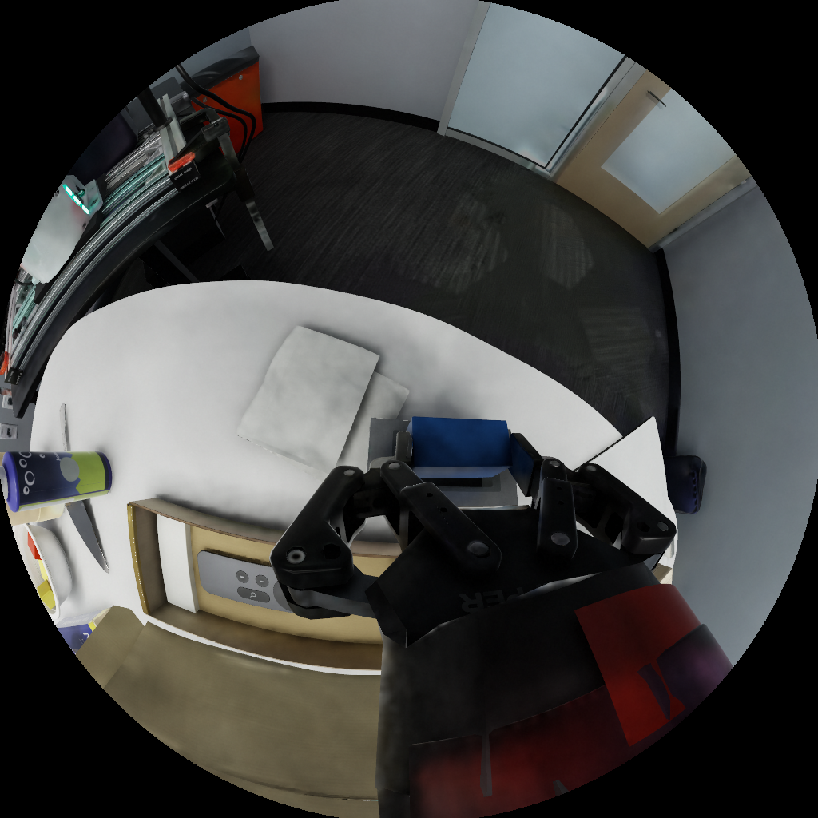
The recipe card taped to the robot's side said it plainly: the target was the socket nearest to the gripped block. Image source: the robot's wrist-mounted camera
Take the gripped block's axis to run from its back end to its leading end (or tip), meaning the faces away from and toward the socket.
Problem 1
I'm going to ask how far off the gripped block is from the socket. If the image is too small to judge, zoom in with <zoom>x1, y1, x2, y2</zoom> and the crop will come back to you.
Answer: <zoom>380, 360, 570, 550</zoom>
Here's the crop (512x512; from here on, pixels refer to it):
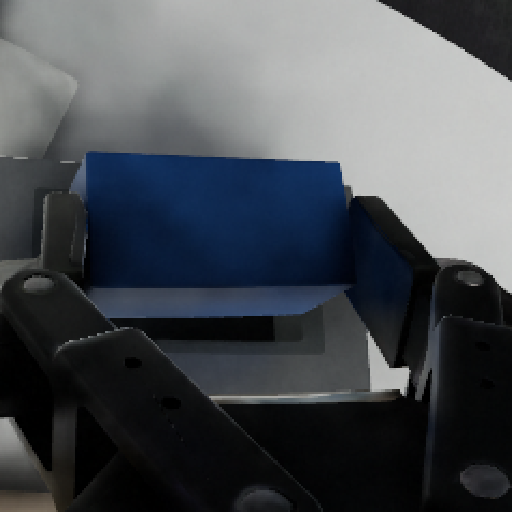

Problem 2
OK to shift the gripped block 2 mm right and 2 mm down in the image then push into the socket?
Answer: No. Twist the gripped block 3° clockwise, as seen from its back end. Then make that move, and guide it straight in.

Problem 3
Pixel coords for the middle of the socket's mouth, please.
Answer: (184, 274)

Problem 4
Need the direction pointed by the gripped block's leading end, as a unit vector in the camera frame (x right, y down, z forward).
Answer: [-0.18, 0.43, 0.88]

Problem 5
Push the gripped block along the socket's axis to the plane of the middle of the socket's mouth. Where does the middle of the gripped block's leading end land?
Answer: (177, 267)
